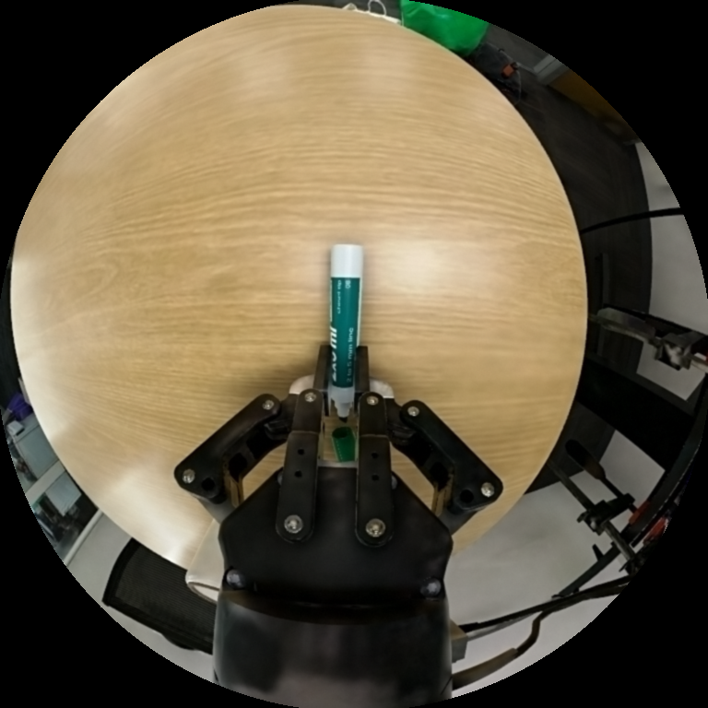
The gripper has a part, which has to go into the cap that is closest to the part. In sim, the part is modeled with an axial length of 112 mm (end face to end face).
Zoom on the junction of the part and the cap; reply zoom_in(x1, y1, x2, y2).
zoom_in(300, 370, 400, 470)
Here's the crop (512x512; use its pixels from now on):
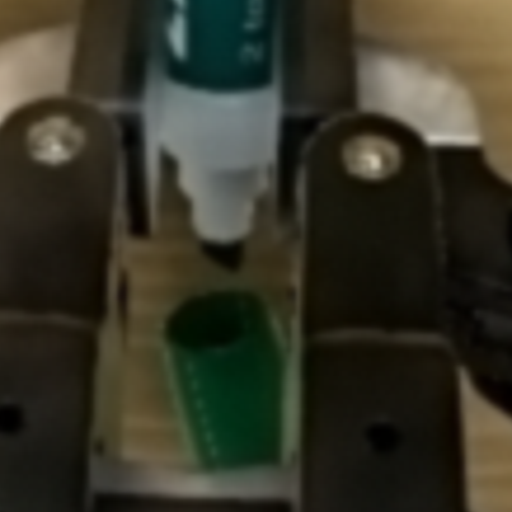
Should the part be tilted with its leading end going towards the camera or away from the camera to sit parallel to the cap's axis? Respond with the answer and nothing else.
Towards
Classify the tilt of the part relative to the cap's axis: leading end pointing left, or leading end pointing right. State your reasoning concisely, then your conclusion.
Leading end at (228, 265)
30 mm back along its center line: (233, 64)
If it were straight, that would be at (172, 69)
The difference has a component of 59.2 px right
At about 8.05 px/mm, that's 59.2 / 8.05 = 7.4 mm
Its tail end leans asin(7.4 / 30) = 14° that way, so its leading end points left
Final answer: Left
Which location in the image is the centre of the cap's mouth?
(214, 319)
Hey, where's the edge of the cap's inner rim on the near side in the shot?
(222, 347)
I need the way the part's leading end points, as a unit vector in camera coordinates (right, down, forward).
[-0.04, 0.95, 0.32]
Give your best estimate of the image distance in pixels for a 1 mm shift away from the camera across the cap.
4.1
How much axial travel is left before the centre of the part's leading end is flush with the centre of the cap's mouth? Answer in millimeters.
8.2 mm
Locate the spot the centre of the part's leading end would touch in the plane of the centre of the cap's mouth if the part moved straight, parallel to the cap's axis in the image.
(242, 313)
